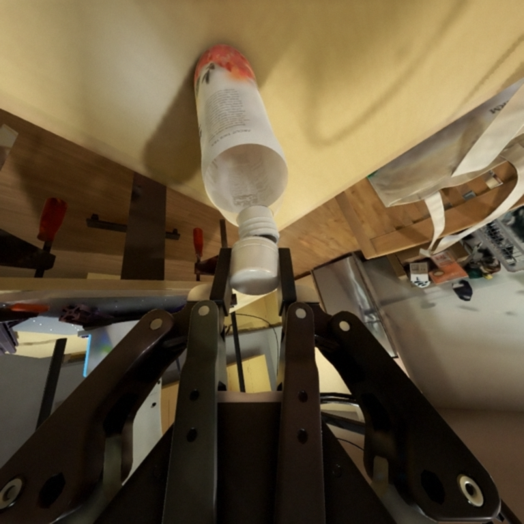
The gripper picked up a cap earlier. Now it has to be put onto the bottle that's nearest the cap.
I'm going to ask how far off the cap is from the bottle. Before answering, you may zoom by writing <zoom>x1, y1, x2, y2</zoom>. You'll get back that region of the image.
<zoom>200, 200, 300, 300</zoom>
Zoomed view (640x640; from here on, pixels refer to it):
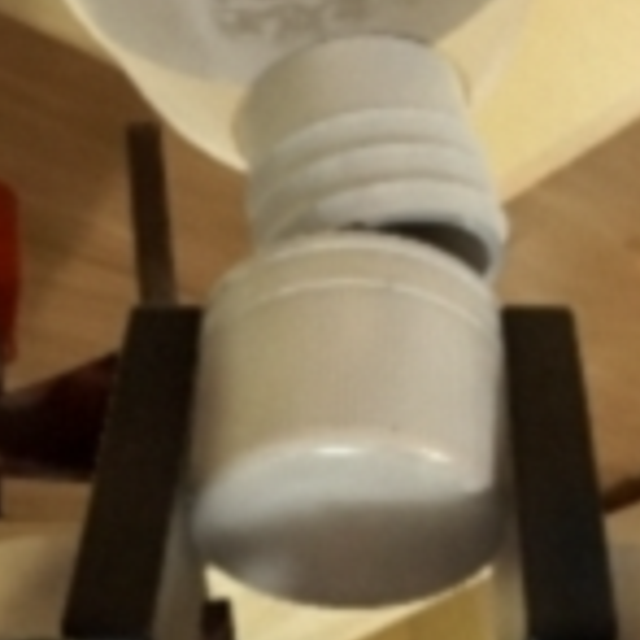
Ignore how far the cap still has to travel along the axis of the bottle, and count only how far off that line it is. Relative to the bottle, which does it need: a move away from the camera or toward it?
toward
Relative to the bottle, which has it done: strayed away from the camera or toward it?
away
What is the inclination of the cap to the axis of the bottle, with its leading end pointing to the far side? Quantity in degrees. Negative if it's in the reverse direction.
17
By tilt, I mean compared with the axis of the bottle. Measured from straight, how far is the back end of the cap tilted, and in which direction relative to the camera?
17°, toward the camera
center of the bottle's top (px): (388, 280)
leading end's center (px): (355, 345)
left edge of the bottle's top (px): (269, 305)
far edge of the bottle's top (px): (397, 332)
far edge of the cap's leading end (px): (370, 439)
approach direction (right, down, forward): [-0.20, -0.90, 0.39]
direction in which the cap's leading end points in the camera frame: [0.00, -0.77, 0.64]
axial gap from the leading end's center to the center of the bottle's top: 5.4 mm
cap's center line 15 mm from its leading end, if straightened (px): (382, 479)
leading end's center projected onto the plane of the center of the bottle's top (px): (345, 300)
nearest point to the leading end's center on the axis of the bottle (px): (398, 325)
